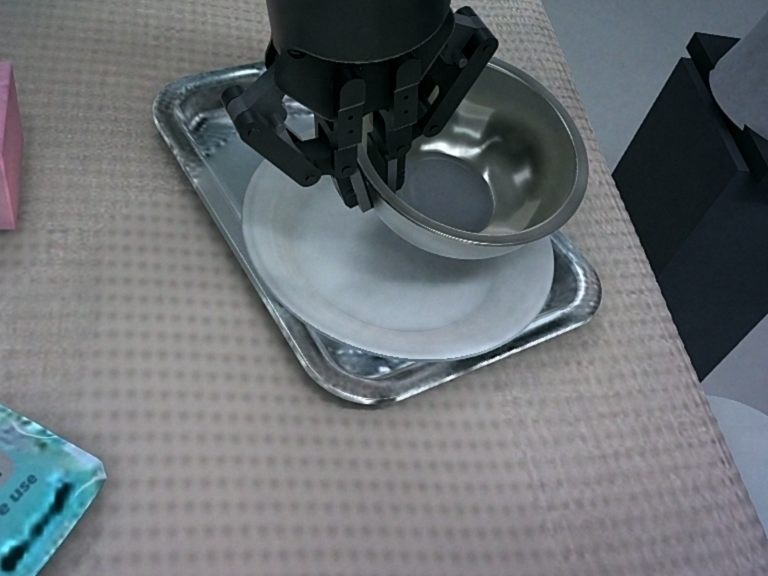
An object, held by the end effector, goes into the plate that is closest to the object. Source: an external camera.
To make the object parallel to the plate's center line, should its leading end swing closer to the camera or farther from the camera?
closer
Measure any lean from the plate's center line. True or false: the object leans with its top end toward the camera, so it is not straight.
True
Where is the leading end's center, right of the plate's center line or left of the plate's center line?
right
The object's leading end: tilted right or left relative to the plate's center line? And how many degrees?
3.1 degrees left
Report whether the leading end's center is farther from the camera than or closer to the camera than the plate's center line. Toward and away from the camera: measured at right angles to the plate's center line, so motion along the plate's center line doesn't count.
farther
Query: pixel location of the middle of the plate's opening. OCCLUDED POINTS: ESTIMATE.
[403, 226]
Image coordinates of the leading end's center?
[443, 195]
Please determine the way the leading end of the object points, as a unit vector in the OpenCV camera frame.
[-0.22, 0.49, 0.84]
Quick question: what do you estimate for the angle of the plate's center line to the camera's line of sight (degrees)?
44.9
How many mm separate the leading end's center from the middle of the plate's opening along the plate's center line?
6.1 mm
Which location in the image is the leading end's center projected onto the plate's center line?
[406, 219]
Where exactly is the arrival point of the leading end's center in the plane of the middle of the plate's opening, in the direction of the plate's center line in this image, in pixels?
[440, 202]
